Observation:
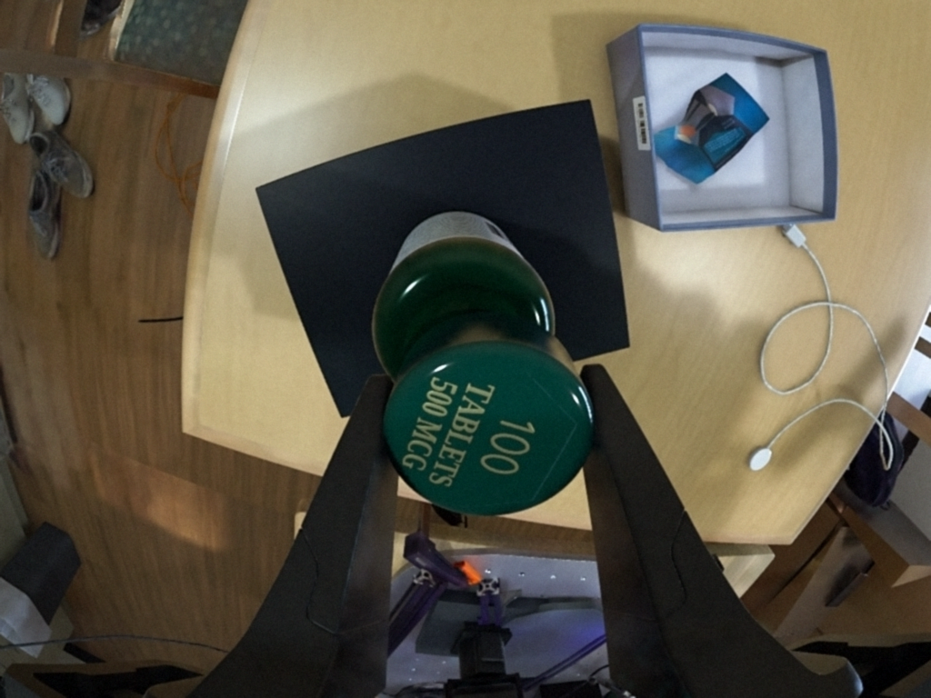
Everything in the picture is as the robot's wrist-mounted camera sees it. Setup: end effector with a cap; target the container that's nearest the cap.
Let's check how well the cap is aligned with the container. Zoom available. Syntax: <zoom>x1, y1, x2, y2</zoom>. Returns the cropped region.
<zoom>360, 200, 660, 500</zoom>
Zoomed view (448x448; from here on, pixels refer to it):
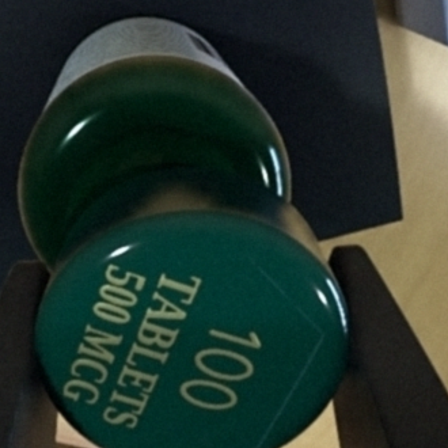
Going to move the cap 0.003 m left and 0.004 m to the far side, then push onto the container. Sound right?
No. That move goes the wrong way. Swing the cap's tail end 4 degrees right, pivoting on its leading end. Shift the cap 0.003 m left and 0.004 m to the near side. Then slide it straight on.
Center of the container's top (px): [163, 261]
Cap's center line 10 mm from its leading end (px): [191, 331]
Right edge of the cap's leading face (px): [324, 276]
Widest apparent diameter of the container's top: 208 px
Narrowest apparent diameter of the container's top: 184 px
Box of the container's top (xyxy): [59, 162, 267, 347]
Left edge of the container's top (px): [60, 277]
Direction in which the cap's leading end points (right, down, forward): [0.02, -0.41, 0.91]
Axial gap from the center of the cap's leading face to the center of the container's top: 0.004 m
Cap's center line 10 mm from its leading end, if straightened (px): [197, 330]
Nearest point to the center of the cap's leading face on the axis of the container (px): [165, 275]
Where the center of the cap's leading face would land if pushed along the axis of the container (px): [187, 279]
